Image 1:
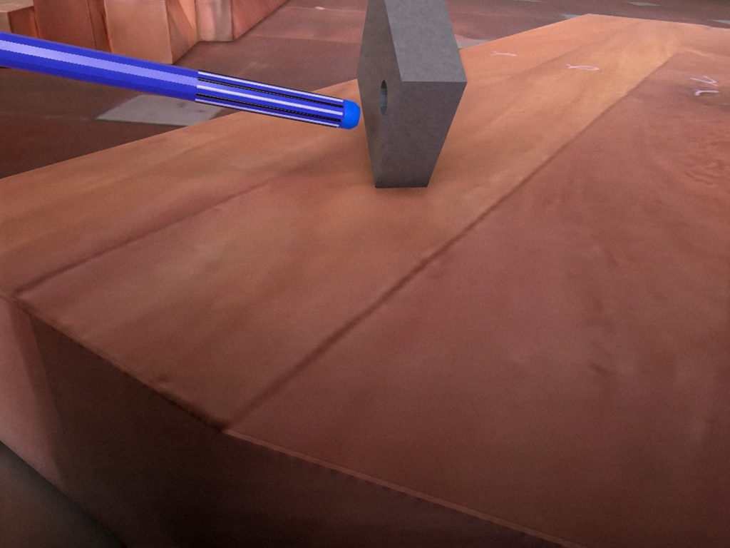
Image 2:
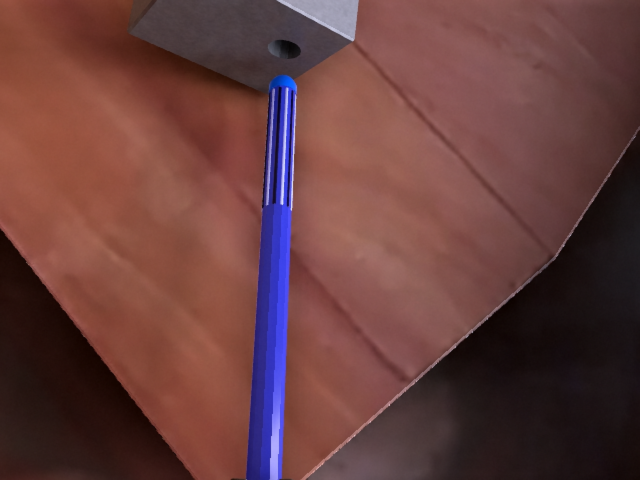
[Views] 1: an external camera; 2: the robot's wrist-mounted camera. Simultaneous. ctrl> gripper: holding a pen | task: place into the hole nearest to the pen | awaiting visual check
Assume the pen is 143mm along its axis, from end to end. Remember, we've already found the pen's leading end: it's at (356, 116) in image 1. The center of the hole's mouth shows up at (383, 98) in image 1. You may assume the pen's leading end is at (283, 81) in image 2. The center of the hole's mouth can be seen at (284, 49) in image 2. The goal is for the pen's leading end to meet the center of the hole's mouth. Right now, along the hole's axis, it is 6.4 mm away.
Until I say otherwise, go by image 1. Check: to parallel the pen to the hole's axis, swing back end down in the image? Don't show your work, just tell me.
yes
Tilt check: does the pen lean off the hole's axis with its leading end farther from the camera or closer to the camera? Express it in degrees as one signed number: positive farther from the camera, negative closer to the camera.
7
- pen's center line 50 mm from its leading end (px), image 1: (132, 73)
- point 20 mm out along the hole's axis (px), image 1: (299, 97)
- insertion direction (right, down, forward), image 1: [0.98, -0.05, 0.18]
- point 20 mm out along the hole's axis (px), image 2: (273, 123)
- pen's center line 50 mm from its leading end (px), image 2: (274, 264)
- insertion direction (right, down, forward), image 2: [0.11, -0.96, 0.27]
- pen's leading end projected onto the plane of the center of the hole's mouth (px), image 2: (286, 59)
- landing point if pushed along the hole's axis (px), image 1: (383, 116)
